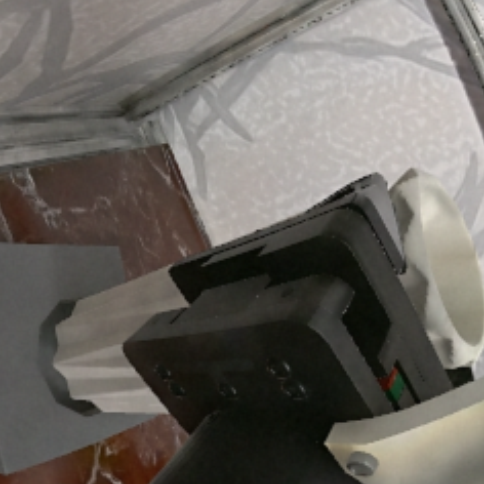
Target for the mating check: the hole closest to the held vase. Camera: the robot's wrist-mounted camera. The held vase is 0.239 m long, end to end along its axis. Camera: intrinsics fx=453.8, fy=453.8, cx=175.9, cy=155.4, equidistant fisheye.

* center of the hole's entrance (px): (87, 356)
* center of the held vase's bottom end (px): (104, 353)
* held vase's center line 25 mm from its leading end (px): (123, 350)
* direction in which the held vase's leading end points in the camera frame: [-0.61, 0.42, 0.67]
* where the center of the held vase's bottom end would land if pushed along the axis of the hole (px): (90, 355)
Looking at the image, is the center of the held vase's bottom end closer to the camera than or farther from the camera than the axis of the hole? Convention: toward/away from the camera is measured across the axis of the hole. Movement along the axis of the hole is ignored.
farther
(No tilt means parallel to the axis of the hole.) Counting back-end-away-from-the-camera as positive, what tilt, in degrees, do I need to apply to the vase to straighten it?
15 degrees
